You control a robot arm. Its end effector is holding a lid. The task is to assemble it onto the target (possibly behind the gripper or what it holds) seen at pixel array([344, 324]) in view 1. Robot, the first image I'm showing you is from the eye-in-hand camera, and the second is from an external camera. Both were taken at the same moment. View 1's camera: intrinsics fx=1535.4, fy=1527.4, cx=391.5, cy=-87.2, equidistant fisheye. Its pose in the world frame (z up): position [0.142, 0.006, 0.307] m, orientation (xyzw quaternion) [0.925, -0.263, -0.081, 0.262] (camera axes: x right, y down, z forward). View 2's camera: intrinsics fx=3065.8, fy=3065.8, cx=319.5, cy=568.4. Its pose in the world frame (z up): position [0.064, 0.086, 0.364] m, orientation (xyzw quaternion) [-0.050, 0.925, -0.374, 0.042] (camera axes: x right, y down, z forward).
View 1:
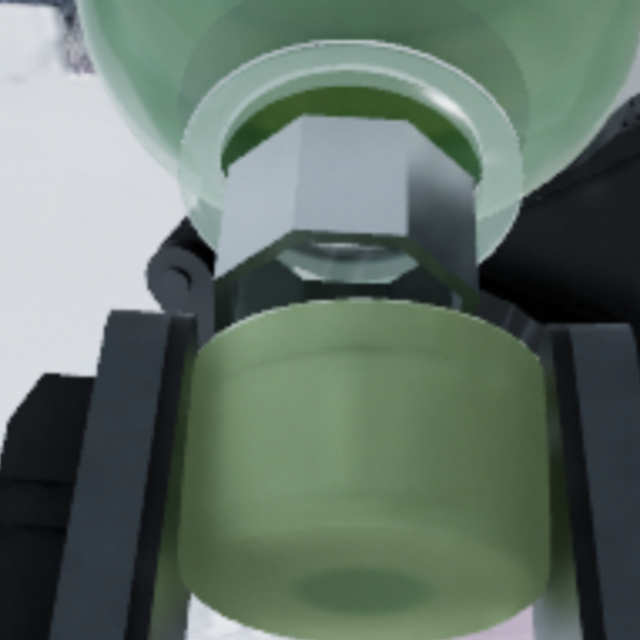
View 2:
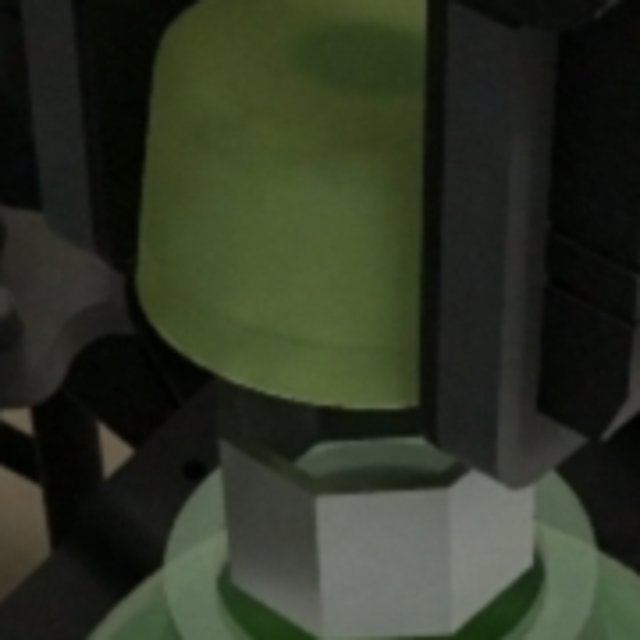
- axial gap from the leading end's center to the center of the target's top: 7.4 mm
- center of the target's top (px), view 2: (372, 383)
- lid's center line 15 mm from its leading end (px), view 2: (365, 99)
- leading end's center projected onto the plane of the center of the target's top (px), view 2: (349, 370)
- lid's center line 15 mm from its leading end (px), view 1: (364, 557)
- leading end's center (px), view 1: (368, 391)
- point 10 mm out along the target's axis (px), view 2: (368, 275)
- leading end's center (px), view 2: (345, 290)
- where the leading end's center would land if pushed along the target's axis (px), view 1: (370, 325)
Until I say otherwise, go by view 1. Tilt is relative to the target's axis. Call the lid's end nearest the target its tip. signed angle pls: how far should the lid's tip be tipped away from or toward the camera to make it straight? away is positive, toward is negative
+11.5°
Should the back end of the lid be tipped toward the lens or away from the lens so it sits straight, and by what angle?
Toward the lens, 11.5°
